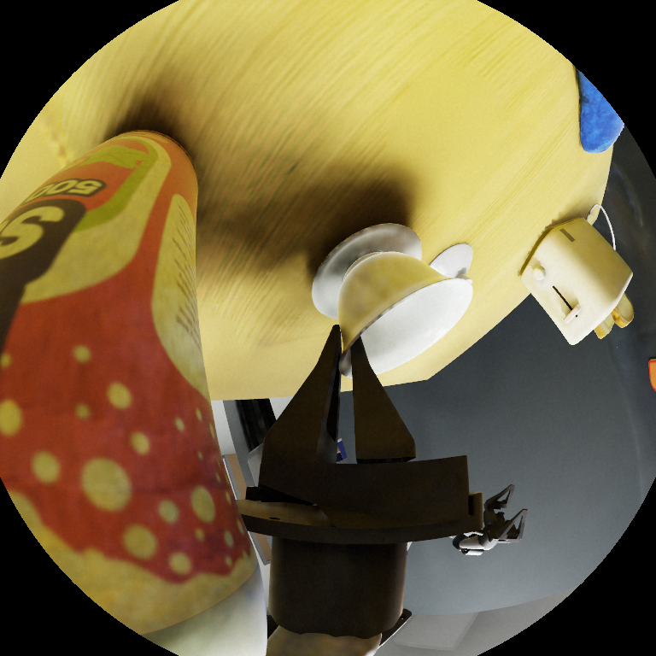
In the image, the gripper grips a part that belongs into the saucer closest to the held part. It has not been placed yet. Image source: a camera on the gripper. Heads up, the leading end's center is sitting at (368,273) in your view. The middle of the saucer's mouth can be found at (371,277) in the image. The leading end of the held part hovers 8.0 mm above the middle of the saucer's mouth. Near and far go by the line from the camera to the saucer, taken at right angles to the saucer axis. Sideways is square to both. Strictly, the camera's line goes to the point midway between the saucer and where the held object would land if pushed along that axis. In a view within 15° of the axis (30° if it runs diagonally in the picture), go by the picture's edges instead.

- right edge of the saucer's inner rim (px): (418,244)
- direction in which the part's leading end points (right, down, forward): [-0.38, -0.78, 0.50]
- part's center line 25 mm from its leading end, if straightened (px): (387,300)
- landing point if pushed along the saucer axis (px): (362,265)
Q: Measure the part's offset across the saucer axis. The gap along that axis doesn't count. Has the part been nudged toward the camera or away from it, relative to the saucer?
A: Toward it
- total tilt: 0.7 deg
